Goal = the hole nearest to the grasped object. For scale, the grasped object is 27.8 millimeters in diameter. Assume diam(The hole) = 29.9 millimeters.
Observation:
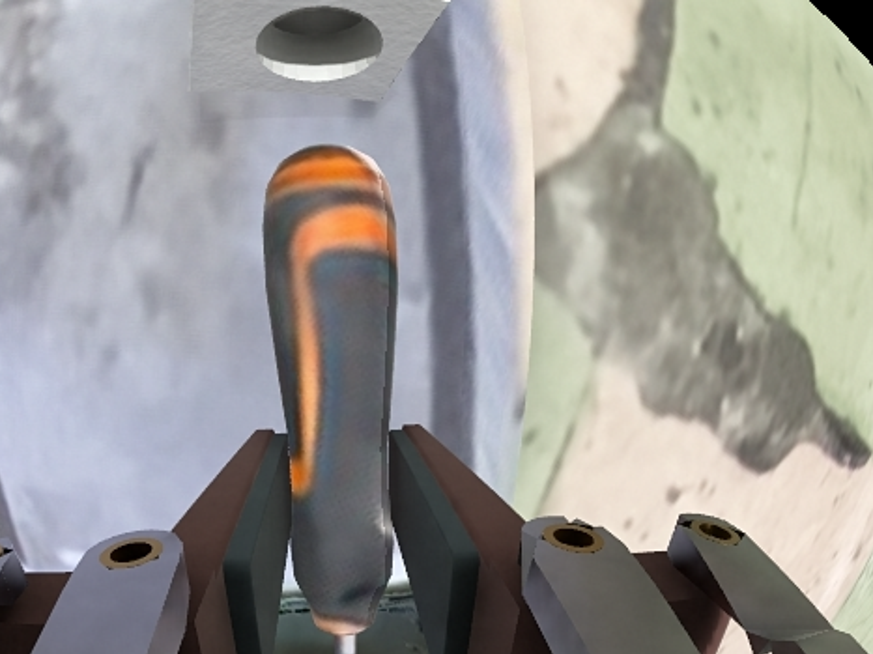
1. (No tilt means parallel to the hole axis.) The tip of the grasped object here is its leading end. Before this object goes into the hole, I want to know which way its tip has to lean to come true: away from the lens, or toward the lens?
Away from the lens

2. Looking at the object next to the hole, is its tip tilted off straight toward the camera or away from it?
Its tip is tilted off toward the camera.
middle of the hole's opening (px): (319,46)
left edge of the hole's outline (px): (255,52)
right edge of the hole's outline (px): (383,45)
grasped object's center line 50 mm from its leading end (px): (335,370)
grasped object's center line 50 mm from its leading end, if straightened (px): (338,368)
